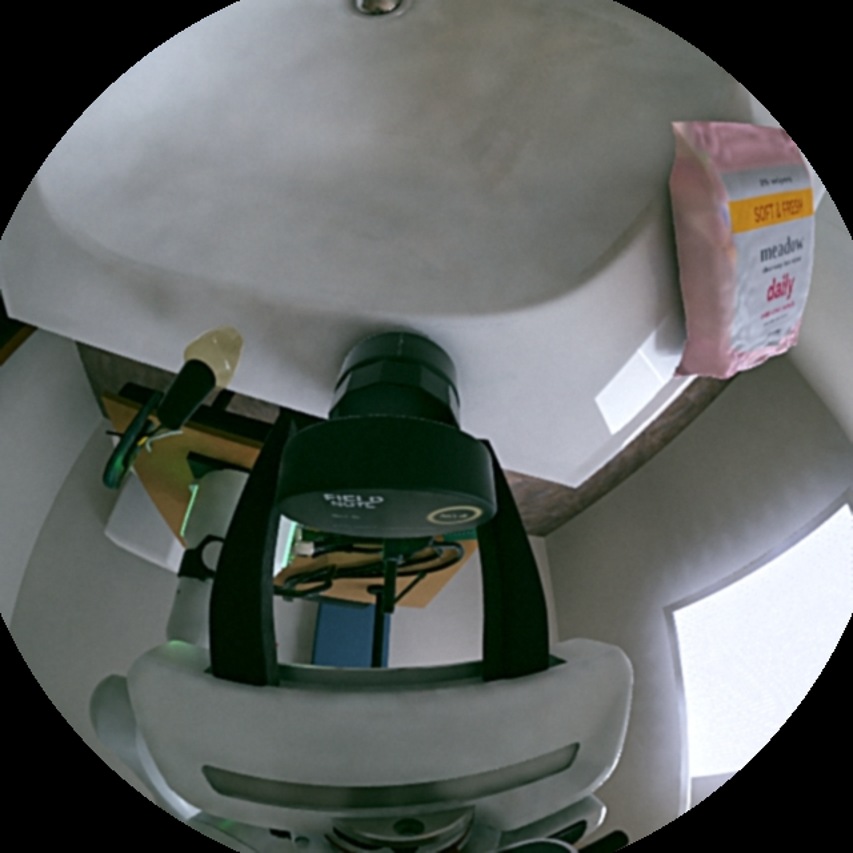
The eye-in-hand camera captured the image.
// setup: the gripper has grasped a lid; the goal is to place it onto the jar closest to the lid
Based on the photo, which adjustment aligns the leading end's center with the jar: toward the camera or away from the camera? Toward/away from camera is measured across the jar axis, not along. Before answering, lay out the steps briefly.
Leading end at (386, 466), jar at (392, 434)
Gap along the axis ≈ 38.0 mm
Pushed straight on, it lands at (395, 395)
Its miss has a component of 38.7 px toward the camera
Scale that way ≈ 1.53 px/mm
Offset = 38.7 / 1.53 = 25.3 mm
Final answer: Away

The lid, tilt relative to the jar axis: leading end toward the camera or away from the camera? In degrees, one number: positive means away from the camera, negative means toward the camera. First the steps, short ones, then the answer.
If it were straight, the lid would be seen about 54° from end-on
It's seen about 68° from end-on
Its rear end leans 68 - 54 = 14° away from the camera, so its leading end points toward the camera
Final answer: -14

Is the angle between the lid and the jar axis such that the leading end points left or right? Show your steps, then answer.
Leading end at (386, 466)
10 mm back along its center line: (385, 493)
If it were straight, that would be at (383, 490)
The difference has a component of 2.5 px right
At about 2.95 px/mm, that's 2.5 / 2.95 = 0.8 mm
Its rear end leans asin(0.8 / 10) = 5° that way, so its leading end points left
Final answer: Left

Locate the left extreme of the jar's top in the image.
(327, 426)
